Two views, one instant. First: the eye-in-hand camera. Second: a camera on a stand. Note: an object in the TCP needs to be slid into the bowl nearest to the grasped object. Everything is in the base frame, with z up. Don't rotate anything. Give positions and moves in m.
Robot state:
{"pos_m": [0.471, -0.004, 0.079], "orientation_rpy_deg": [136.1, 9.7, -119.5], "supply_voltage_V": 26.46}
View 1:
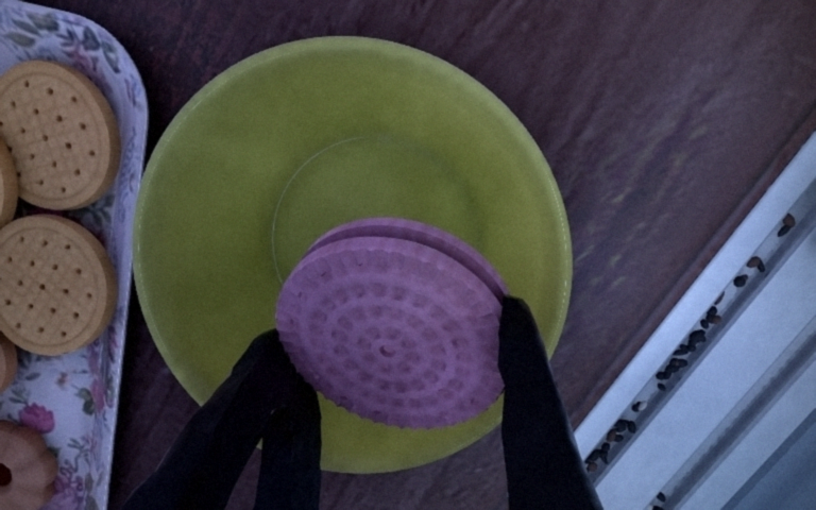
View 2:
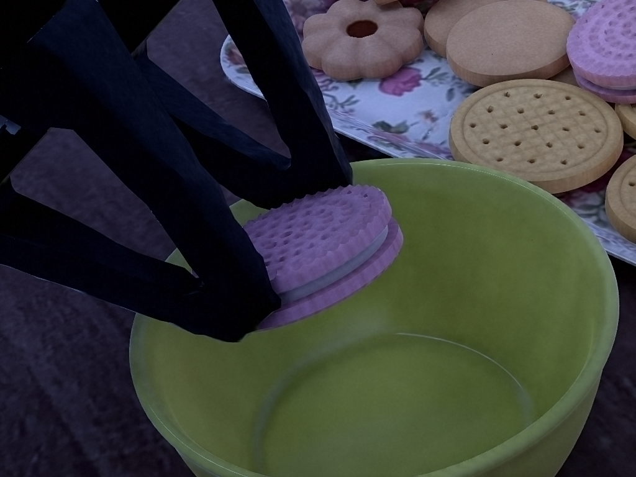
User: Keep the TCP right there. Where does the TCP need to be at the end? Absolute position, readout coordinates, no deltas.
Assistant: [0.471, -0.004, 0.079]
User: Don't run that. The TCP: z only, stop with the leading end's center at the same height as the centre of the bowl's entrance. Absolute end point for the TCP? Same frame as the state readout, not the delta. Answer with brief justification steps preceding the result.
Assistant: Now at [0.471, -0.004, 0.079]
Move by [0.000, 0.000, -0.024]
x: 0.471 + 0.000 = 0.471
y: -0.004 + 0.000 = -0.004
z: 0.079 - 0.024 = 0.055
=> [0.471, -0.004, 0.055]
